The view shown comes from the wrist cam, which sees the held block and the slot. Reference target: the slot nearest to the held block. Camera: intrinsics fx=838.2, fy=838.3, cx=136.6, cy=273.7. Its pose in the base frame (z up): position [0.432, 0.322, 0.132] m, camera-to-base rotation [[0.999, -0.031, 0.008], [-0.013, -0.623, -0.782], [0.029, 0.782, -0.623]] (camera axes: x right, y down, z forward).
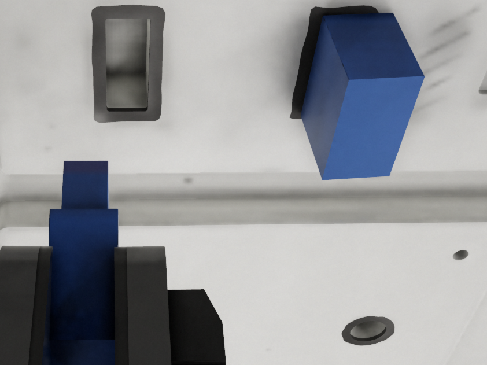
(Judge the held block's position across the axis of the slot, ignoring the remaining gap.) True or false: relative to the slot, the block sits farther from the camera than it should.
True
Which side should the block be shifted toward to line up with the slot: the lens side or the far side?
the lens side
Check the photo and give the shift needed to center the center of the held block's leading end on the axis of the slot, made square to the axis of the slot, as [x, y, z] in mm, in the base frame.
[6.6, 2.3, 0.0]
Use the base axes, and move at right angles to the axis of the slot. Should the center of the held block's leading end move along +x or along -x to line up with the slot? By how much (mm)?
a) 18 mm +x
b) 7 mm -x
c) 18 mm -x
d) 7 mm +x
d
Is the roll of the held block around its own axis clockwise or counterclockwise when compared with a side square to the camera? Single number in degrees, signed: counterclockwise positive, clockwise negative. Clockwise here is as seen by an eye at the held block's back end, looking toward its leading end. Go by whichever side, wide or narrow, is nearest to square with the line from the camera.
3
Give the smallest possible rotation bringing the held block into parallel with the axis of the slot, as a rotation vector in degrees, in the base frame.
[-4, 1, 0]
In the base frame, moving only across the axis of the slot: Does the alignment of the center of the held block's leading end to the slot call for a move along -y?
No
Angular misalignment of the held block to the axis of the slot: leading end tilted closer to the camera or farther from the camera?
Closer
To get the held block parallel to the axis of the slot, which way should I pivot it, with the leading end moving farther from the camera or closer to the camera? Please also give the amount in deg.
Farther, 4 degrees
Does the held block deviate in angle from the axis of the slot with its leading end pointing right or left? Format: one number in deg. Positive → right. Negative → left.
1
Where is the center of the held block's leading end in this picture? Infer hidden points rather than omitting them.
(88, 202)
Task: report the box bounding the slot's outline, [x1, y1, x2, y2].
[104, 17, 151, 111]
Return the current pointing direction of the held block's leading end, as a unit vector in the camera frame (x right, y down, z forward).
[-0.01, -0.82, 0.57]
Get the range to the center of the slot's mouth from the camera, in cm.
14.7 cm
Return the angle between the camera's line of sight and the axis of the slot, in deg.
38 degrees
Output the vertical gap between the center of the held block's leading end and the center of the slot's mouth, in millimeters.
29 mm
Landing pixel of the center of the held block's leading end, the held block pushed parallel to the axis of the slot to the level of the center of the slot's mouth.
(89, 79)
